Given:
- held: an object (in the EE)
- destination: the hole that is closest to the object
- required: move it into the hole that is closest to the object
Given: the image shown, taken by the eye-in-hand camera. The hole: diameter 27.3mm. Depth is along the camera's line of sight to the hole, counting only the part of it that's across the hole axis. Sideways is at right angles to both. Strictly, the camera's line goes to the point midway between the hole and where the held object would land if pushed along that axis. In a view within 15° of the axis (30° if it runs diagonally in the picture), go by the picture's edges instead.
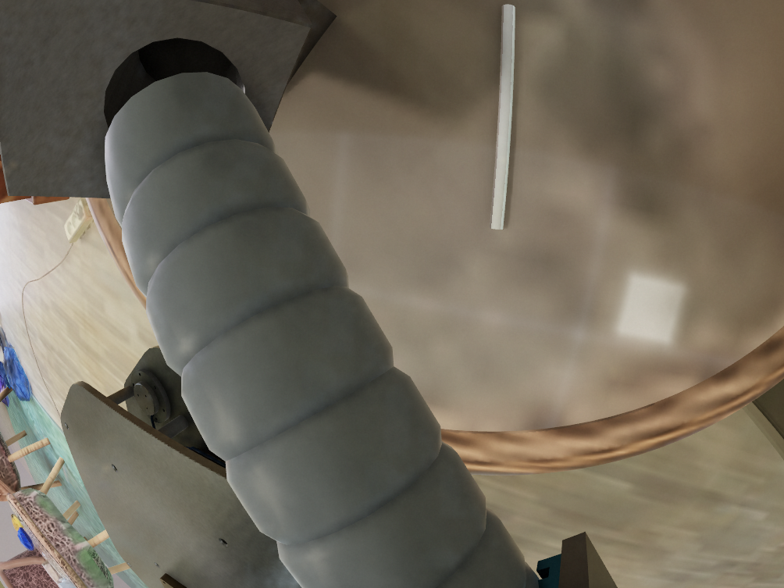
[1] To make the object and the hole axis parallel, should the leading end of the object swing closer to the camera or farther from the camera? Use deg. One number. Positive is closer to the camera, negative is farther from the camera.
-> -10

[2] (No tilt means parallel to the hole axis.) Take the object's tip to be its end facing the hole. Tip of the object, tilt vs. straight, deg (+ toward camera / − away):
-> 10°

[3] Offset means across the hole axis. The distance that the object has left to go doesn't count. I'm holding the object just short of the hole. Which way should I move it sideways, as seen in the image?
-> Left.

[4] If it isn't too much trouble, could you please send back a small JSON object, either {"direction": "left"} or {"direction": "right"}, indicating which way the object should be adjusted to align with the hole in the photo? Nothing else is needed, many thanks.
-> {"direction": "left"}

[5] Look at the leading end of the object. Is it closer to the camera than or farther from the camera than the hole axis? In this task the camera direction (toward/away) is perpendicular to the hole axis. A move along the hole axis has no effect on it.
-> closer

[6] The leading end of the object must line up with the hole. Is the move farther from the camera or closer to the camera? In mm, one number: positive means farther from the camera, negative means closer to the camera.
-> 1.4
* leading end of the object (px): [178, 135]
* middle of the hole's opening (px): [173, 107]
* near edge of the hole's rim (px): [188, 38]
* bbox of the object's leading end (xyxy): [103, 71, 248, 187]
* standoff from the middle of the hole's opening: 11.6 mm
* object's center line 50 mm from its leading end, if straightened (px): [187, 473]
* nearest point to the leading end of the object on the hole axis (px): [167, 141]
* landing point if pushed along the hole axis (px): [183, 102]
